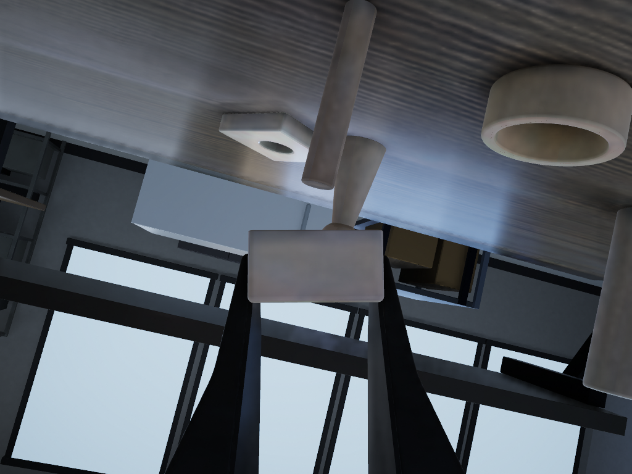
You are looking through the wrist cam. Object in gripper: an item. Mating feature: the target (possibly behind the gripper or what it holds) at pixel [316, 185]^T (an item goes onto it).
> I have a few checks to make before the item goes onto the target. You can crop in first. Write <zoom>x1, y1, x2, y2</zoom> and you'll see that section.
<zoom>220, 120, 450, 350</zoom>
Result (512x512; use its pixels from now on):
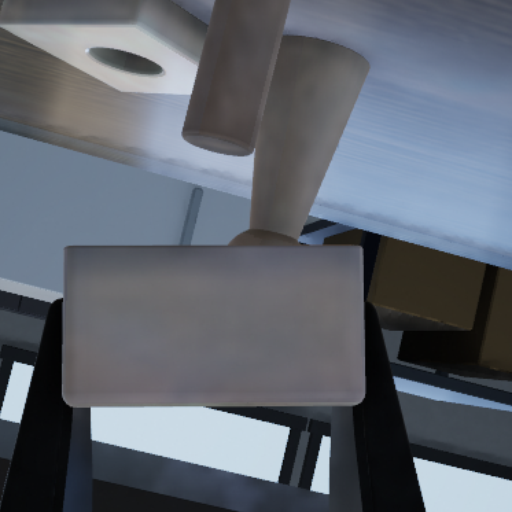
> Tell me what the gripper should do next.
Swing the item's rear end 14 deg left, pivoting on its leading end. Move the item 3 mm left and 5 mm to the far side. Then guide it straight on.
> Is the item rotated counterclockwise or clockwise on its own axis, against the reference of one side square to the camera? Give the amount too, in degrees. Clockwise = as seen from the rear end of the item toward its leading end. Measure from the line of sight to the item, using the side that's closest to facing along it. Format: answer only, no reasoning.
Clockwise, 1 deg
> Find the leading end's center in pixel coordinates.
(212, 259)
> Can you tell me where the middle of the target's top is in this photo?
(216, 146)
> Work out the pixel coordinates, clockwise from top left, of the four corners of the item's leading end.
(60, 244), (367, 244), (331, 270), (87, 271)
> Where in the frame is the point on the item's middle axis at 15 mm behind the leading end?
(212, 395)
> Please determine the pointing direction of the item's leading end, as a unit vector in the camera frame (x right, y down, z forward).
[-0.01, -1.00, 0.10]
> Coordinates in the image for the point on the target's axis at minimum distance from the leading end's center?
(188, 257)
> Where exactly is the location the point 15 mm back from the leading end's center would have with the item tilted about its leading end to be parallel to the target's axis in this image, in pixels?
(179, 391)
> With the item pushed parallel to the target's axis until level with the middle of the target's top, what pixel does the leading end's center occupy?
(240, 143)
